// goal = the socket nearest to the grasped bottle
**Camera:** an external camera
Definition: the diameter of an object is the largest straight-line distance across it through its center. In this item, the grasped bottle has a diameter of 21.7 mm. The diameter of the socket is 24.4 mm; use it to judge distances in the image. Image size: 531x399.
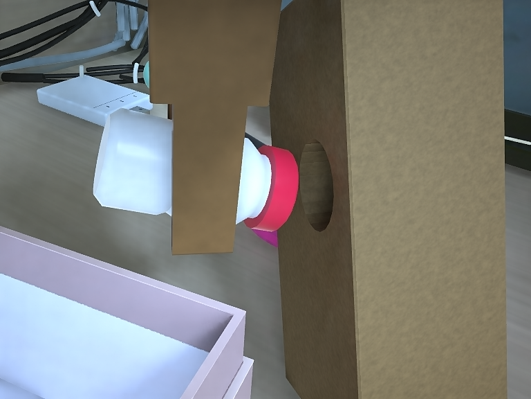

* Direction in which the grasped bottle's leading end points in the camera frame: [0.90, 0.17, 0.40]
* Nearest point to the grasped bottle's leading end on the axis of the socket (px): (276, 188)
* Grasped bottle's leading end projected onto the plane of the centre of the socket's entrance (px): (319, 187)
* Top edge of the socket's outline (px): (311, 138)
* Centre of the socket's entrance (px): (315, 185)

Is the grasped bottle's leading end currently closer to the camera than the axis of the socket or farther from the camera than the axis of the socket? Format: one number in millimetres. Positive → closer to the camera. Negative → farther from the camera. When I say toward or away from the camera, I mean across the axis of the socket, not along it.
3
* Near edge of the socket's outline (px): (333, 183)
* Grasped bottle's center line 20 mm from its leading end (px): (205, 176)
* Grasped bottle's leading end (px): (280, 191)
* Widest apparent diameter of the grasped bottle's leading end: 82 px
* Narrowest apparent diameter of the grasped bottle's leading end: 35 px
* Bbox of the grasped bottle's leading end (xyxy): [263, 150, 300, 231]

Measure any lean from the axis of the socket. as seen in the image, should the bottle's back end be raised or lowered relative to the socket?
it should be lowered.

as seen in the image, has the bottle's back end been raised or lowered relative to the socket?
it's been raised.

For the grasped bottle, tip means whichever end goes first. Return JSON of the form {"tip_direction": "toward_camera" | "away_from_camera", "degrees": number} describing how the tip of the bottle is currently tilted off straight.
{"tip_direction": "away_from_camera", "degrees": 9}

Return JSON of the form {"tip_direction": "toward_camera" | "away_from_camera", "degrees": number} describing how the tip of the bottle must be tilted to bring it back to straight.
{"tip_direction": "toward_camera", "degrees": 9}
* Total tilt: 17°
